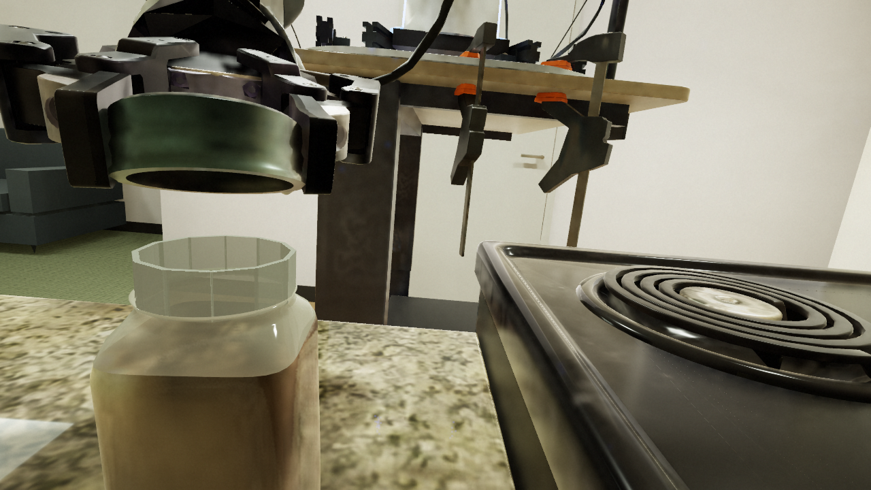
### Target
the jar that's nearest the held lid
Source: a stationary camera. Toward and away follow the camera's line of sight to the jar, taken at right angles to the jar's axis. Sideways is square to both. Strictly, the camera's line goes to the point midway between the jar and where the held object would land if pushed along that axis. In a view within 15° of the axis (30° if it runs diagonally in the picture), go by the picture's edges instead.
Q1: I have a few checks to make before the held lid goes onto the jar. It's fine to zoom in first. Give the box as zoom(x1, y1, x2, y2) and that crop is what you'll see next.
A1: zoom(40, 30, 360, 350)
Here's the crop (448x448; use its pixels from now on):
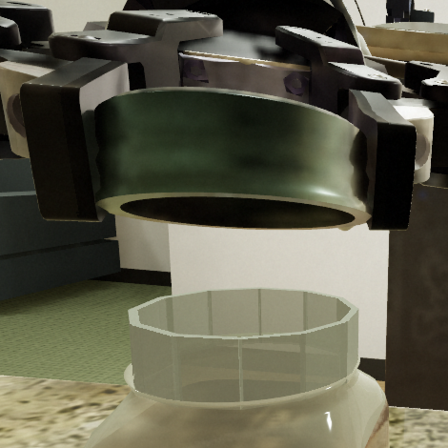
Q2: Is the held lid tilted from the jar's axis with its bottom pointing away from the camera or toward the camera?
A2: toward
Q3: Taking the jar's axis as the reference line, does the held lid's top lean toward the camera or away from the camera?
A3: away
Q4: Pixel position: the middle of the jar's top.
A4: [251, 309]
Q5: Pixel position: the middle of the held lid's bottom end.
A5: [247, 216]
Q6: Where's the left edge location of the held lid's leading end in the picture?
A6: [95, 210]
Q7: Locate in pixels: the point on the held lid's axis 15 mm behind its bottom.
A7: [245, 134]
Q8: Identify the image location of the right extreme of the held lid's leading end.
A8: [373, 220]
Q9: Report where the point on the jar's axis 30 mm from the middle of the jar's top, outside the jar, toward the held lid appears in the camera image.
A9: [247, 148]
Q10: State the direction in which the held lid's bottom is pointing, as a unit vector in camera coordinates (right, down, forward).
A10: [0.02, 1.00, 0.00]
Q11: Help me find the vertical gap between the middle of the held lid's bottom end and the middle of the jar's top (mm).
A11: 17.8 mm
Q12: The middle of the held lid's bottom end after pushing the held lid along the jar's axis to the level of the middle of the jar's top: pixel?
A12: [250, 309]
